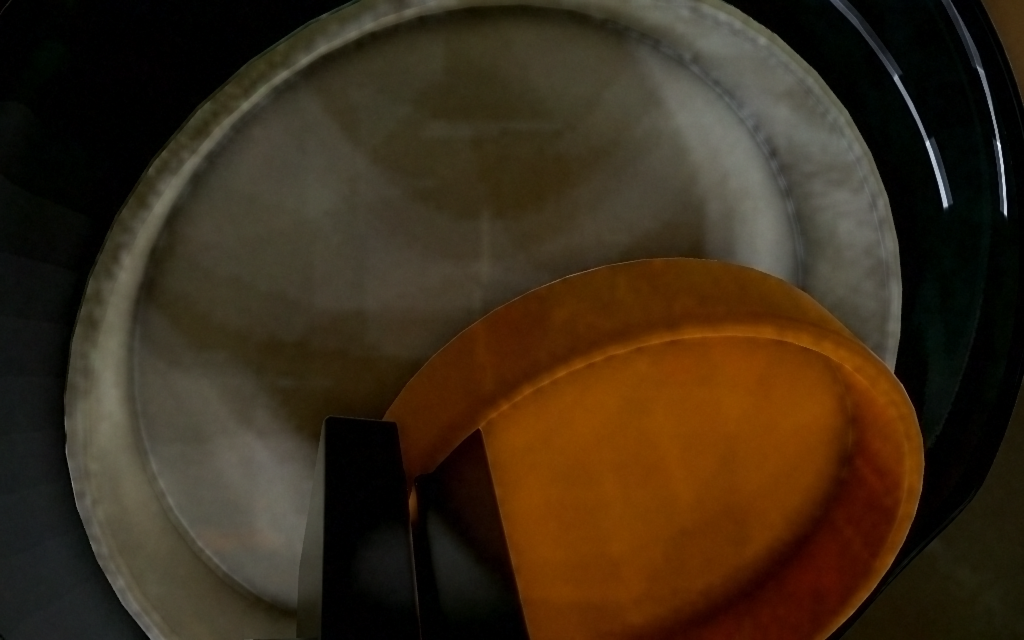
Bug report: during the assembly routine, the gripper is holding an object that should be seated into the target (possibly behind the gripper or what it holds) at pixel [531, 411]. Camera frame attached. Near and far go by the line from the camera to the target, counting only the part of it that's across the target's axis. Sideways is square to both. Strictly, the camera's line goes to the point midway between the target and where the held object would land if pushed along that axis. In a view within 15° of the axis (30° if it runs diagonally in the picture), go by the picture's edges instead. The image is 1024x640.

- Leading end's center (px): x=617, y=481
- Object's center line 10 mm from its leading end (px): x=648, y=548
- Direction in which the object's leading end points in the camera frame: [-0.23, -0.56, 0.80]
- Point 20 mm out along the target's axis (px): x=594, y=509
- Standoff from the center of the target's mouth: 6 mm
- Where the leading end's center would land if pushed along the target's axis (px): x=597, y=454
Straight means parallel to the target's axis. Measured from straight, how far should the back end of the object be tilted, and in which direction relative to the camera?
8°, toward the camera
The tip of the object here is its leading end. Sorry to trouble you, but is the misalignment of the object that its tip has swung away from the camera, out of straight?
No
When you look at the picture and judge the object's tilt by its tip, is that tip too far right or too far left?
The tip is too far right.
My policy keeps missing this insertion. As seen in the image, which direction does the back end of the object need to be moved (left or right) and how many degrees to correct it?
Right, 8 degrees
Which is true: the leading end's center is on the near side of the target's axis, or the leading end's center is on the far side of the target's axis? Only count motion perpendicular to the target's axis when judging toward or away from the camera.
Far side
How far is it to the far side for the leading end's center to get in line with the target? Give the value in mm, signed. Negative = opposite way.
-10
